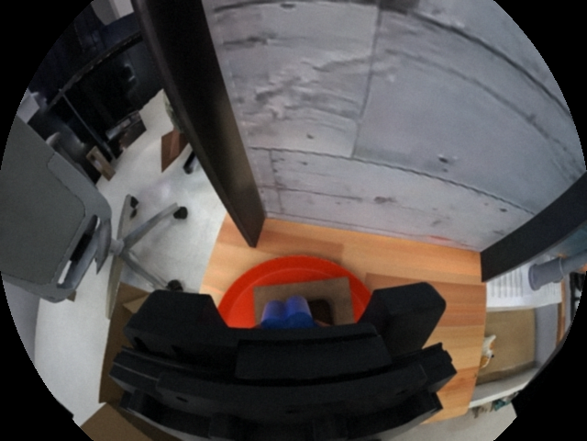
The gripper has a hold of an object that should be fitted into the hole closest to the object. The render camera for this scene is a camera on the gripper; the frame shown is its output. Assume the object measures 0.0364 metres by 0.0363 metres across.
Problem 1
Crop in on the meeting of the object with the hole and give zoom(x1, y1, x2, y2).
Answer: zoom(230, 280, 360, 410)
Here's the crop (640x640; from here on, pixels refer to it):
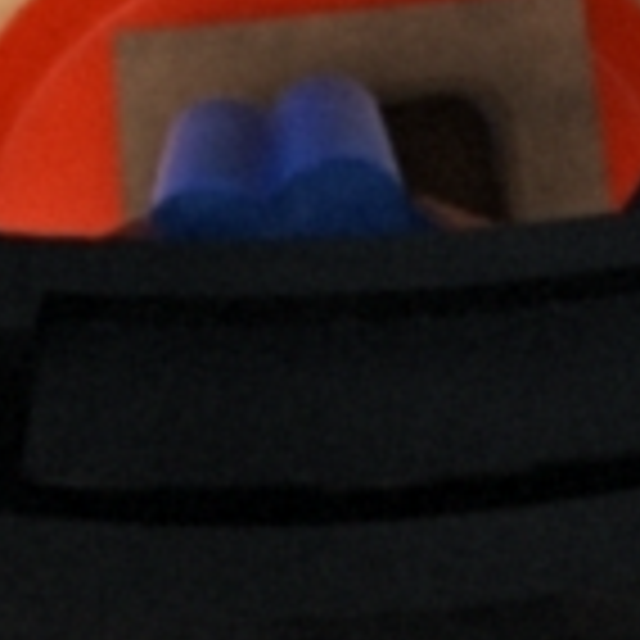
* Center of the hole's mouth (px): [410, 189]
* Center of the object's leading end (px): [285, 183]
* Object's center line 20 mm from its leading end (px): [287, 232]
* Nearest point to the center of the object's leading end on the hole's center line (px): [413, 191]
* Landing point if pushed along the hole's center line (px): [296, 181]
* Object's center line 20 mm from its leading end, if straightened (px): [272, 184]
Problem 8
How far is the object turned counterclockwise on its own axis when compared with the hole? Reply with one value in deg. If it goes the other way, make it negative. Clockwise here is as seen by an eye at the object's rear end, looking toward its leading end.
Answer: +7
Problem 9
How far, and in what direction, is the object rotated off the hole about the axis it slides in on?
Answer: 7 degrees counterclockwise
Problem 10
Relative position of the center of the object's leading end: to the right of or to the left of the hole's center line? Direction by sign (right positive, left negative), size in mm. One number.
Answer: -21.6
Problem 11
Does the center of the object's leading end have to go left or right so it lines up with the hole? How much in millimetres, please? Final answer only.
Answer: Right, 21.6 mm
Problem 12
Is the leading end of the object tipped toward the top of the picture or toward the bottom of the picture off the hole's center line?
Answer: Up
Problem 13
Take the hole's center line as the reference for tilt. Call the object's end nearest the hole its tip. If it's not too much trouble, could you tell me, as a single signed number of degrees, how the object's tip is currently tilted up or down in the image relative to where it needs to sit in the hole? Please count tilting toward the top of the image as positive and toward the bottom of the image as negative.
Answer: +22°
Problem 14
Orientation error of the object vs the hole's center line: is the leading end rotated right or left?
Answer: Left
